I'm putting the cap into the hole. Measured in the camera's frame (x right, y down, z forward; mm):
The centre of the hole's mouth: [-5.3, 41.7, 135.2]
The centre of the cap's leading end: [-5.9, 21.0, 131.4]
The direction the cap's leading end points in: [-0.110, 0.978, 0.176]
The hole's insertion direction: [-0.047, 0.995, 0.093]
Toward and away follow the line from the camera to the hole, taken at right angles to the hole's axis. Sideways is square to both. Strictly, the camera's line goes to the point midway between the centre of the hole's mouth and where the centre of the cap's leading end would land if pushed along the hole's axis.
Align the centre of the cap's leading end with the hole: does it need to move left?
no
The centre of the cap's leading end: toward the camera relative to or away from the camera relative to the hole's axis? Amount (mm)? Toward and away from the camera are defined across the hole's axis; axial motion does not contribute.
1.7 mm toward
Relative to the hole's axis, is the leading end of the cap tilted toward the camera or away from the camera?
away
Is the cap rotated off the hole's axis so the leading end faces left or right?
left
